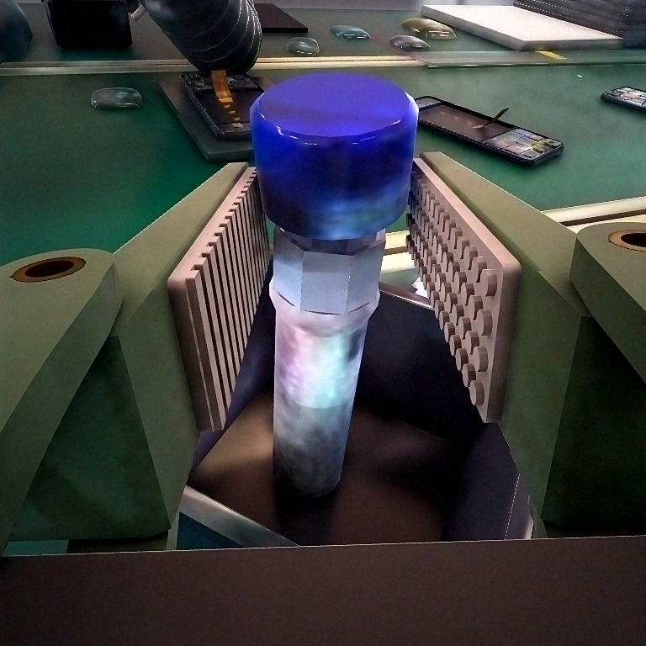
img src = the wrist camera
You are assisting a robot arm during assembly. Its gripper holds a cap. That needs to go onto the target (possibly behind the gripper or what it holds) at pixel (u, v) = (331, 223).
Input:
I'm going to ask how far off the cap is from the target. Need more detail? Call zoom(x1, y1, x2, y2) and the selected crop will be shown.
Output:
zoom(170, 80, 410, 320)
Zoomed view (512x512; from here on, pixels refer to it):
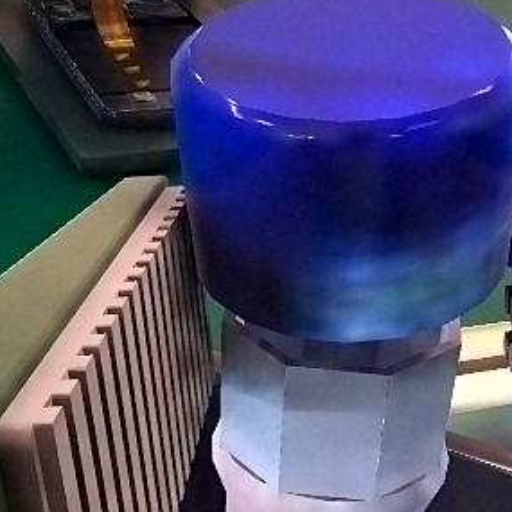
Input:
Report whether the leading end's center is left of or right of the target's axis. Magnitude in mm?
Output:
0 mm
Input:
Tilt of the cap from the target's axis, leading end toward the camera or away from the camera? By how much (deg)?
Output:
away, 6°
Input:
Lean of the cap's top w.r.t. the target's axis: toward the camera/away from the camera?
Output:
toward
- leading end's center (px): (350, 245)
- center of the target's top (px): (344, 307)
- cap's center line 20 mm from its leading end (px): (349, 62)
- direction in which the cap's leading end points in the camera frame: [0.02, 0.69, 0.73]
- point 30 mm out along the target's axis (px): (371, 35)
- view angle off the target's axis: 61°
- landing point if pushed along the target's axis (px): (343, 317)
